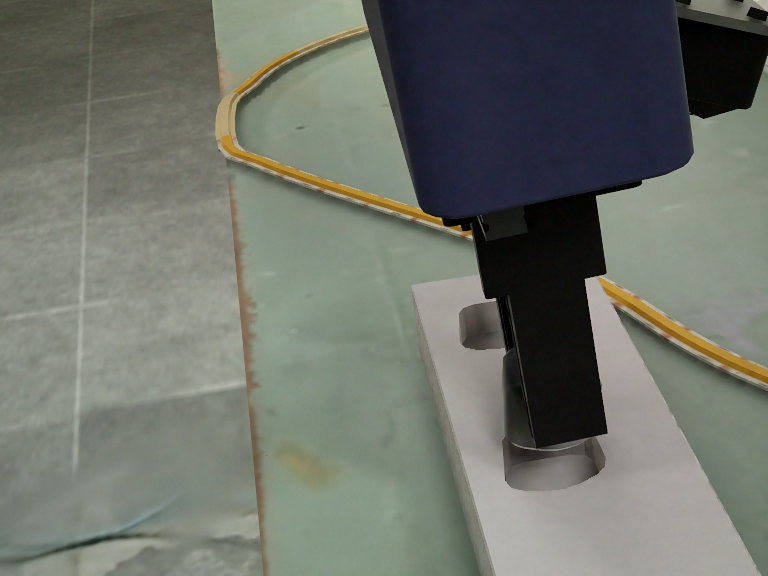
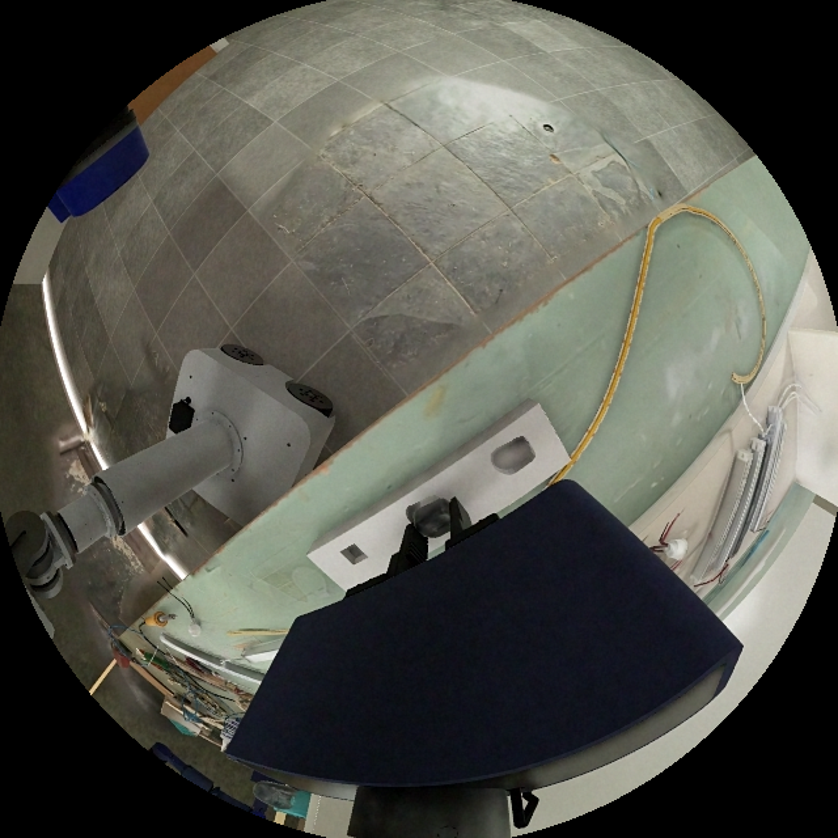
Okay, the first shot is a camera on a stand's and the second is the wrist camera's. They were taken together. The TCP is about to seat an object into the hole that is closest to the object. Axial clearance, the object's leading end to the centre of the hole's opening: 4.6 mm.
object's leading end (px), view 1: (545, 425)
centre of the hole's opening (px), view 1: (550, 456)
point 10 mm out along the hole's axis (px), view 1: (547, 417)
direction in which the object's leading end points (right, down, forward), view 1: [-0.02, 0.92, 0.40]
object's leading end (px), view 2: (434, 512)
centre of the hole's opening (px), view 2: (427, 512)
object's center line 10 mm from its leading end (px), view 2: (435, 521)
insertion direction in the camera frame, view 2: [0.03, -0.24, 0.97]
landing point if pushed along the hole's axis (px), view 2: (433, 509)
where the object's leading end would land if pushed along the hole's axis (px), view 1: (547, 443)
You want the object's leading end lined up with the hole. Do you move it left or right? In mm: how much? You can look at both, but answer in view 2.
4.8 mm left
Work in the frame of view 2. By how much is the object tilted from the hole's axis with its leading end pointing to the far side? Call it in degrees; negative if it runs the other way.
-6.5
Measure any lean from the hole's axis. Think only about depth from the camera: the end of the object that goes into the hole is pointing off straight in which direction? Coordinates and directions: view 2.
Toward the camera
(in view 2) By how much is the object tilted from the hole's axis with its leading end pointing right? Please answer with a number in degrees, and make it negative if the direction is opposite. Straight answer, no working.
-5.1
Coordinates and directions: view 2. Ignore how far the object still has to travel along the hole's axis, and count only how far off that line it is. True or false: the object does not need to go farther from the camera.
False
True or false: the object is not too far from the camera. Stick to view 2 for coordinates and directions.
True
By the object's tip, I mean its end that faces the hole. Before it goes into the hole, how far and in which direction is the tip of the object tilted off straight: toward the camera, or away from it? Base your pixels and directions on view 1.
1.7° toward the camera
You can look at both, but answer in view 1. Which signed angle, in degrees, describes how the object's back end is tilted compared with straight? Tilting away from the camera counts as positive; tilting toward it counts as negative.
+1.7°
